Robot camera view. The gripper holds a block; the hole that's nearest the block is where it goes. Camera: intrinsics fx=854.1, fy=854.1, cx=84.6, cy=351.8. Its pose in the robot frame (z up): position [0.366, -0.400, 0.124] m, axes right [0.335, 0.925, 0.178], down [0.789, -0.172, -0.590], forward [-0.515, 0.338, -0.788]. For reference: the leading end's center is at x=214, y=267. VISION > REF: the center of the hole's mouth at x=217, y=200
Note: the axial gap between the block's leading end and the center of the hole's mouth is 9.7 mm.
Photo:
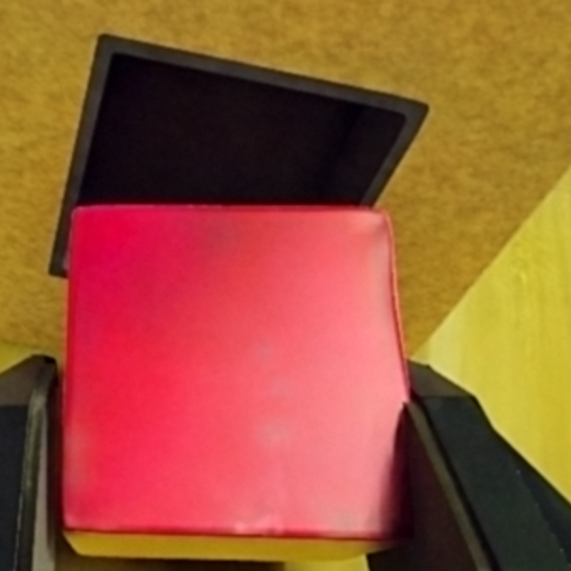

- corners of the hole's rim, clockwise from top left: x=112, y=51, x=414, y=114, x=296, y=312, x=60, y=269
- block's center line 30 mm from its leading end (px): x=218, y=477
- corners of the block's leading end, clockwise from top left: x=70, y=202, x=397, y=204, x=321, y=315, x=83, y=312
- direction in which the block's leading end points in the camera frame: [0.03, -0.96, 0.29]
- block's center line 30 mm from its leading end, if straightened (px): x=218, y=447
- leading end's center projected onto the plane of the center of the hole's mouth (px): x=213, y=219
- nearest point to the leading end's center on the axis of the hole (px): x=219, y=248

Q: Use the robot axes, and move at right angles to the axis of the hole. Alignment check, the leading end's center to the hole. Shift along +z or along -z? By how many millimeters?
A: +z, 3.8 mm

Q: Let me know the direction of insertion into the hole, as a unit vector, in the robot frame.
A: [-0.91, 0.41, 0.00]

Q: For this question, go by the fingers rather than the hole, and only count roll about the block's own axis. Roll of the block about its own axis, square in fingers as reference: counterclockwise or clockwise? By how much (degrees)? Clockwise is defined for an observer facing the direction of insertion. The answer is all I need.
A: clockwise, 2 deg

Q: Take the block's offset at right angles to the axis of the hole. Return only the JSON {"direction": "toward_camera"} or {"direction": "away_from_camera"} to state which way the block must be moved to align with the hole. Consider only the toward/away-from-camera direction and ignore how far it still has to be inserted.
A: {"direction": "toward_camera"}

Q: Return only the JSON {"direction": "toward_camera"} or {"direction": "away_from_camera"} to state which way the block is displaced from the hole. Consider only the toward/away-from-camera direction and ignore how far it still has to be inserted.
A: {"direction": "away_from_camera"}

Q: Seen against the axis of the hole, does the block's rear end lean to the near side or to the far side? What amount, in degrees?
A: far side, 21 deg

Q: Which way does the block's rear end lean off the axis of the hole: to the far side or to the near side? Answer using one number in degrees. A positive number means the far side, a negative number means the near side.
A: +21

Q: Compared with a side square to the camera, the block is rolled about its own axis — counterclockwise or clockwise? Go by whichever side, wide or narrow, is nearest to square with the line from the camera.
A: clockwise

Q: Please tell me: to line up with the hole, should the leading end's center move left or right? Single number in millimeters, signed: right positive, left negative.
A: +0.7

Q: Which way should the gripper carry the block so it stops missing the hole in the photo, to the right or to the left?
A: It should carry it to the right.

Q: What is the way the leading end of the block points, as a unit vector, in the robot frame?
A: [-0.89, 0.29, 0.34]

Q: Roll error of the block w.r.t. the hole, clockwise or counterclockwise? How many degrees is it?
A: counterclockwise, 11 deg

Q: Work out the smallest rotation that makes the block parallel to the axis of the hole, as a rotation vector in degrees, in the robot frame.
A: [-8, -18, -6]
